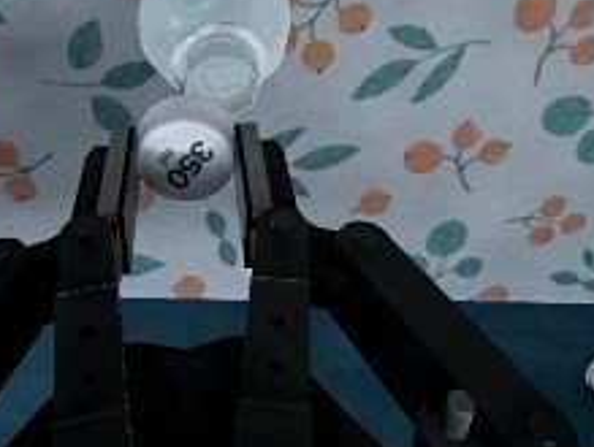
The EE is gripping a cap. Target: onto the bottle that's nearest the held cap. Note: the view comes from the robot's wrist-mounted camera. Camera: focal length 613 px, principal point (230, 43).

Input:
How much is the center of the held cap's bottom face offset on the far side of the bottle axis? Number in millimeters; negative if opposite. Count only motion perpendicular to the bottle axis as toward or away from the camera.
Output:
+11.2
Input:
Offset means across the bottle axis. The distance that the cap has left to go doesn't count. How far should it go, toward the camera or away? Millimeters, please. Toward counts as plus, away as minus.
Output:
+11.2 mm
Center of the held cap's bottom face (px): (187, 134)
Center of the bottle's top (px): (222, 88)
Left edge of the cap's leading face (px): (139, 136)
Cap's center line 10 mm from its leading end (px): (185, 154)
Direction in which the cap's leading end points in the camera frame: [-0.01, -0.46, 0.89]
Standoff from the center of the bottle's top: 7.5 mm
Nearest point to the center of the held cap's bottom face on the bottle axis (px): (223, 102)
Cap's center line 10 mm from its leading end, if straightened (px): (187, 154)
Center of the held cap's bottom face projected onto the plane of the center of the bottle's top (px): (187, 120)
